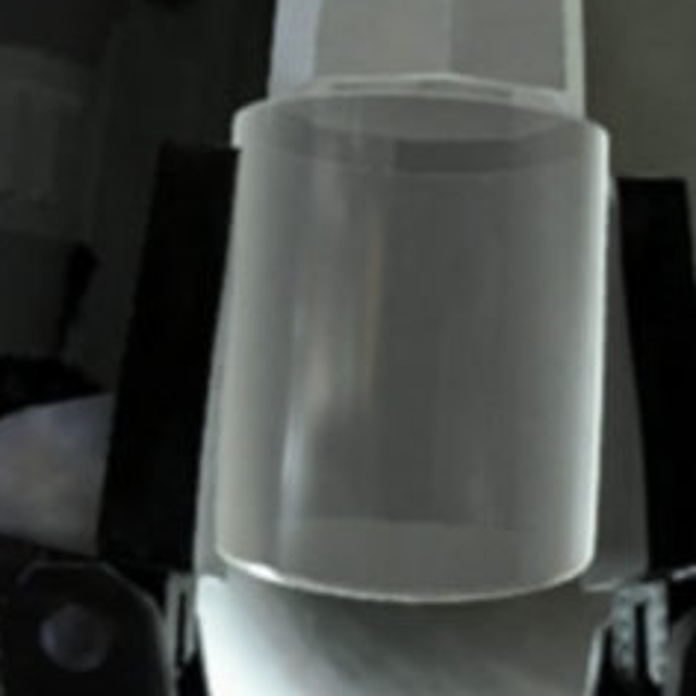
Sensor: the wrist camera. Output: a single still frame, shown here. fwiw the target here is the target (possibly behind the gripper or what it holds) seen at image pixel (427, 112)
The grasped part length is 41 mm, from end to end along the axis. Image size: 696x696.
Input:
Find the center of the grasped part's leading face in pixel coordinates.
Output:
(420, 141)
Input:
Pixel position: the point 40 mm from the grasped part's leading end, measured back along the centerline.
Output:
(402, 550)
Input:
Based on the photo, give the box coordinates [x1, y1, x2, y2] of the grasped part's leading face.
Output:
[234, 91, 606, 176]
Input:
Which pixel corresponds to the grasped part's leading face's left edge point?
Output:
(237, 128)
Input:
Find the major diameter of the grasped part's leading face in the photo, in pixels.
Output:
373 px
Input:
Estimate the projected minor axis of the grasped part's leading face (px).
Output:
83 px
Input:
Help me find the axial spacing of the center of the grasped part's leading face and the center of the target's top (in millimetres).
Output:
2.3 mm
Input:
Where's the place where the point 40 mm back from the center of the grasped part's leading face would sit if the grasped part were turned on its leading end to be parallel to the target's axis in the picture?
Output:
(407, 546)
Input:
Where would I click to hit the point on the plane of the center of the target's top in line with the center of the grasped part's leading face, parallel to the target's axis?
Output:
(421, 118)
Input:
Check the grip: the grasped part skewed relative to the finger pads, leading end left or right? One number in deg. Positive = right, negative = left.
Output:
0
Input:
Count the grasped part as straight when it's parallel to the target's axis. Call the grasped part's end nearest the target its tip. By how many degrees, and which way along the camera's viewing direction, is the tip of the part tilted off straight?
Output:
2° away from the camera
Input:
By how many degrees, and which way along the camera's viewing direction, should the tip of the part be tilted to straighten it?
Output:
2° toward the camera
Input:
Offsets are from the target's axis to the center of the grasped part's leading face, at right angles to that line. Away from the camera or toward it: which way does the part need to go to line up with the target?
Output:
toward
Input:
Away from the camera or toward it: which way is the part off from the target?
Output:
away
